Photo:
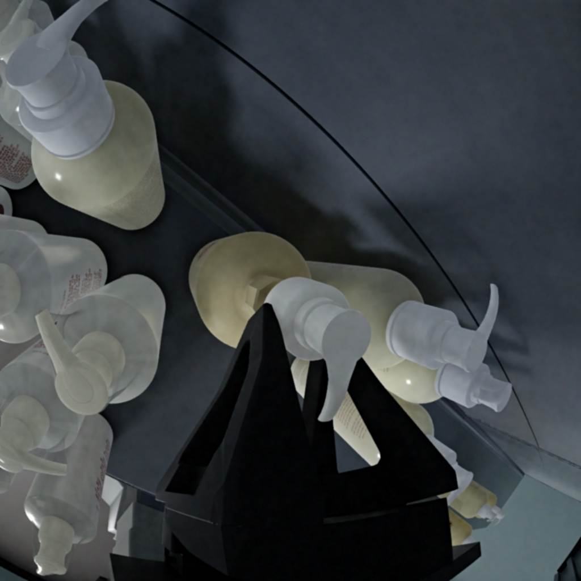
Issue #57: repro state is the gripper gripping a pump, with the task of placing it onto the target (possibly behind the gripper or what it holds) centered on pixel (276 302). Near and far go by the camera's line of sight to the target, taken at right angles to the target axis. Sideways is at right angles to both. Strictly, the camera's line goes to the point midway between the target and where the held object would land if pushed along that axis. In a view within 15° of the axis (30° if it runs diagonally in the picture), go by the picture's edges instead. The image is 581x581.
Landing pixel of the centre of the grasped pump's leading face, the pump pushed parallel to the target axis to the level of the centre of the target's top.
(280, 303)
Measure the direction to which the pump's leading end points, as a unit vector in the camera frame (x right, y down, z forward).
[-0.37, -0.14, 0.92]
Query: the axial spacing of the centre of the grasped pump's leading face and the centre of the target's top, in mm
19.2 mm
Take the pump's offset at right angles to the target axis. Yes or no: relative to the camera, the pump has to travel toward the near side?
Yes
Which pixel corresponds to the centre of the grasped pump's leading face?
(296, 311)
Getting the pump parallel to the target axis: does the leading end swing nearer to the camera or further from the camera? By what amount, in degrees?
0°
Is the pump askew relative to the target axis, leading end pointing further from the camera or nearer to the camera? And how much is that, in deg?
0°
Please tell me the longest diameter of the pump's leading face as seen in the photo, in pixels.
70 px
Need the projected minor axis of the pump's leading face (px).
63 px
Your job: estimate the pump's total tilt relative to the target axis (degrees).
1°
